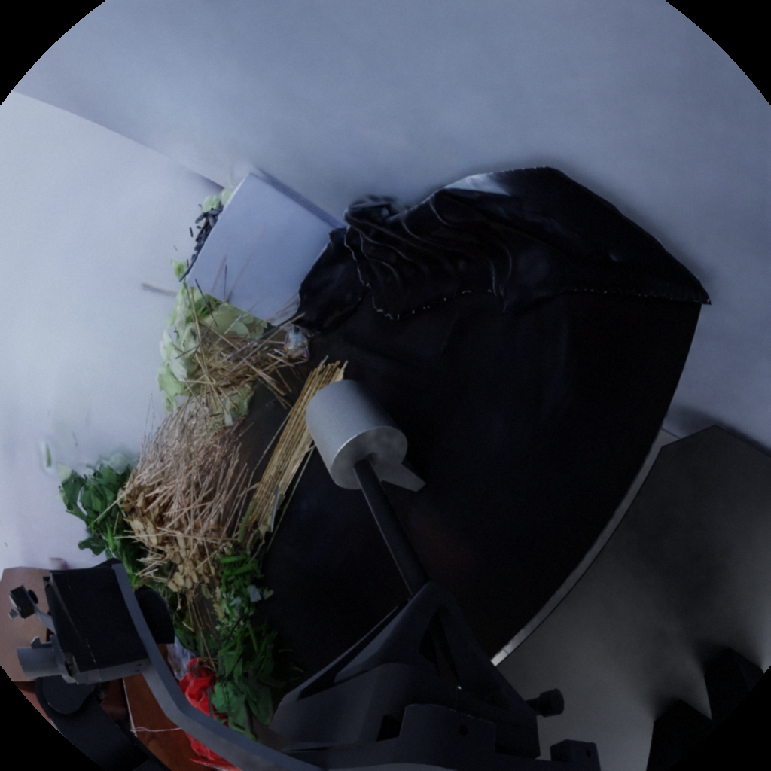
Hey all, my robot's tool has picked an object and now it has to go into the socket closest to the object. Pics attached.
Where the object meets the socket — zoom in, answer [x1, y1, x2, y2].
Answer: [300, 420, 400, 520]
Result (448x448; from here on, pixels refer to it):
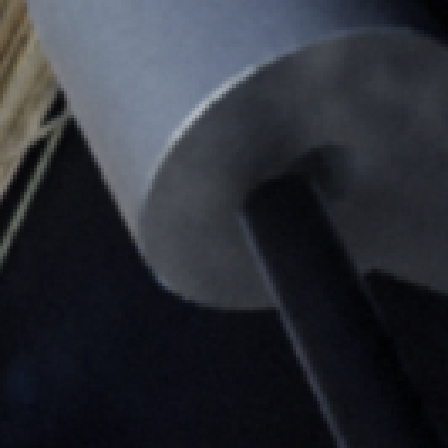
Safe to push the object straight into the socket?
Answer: Not yet. Tilt the object's back end 5° right and 3° to the far side, pivoting on its leading end. Shift the object 6.8 mm right and 7.1 mm to the far side. Then slide it straight in.
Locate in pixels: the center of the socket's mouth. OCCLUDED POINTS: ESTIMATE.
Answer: (318, 180)
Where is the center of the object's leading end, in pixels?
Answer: (279, 205)
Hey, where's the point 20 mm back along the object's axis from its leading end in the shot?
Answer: (327, 308)
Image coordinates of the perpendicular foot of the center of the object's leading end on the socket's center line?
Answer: (335, 206)
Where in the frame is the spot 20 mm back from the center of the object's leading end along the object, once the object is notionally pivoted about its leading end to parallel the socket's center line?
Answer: (341, 305)
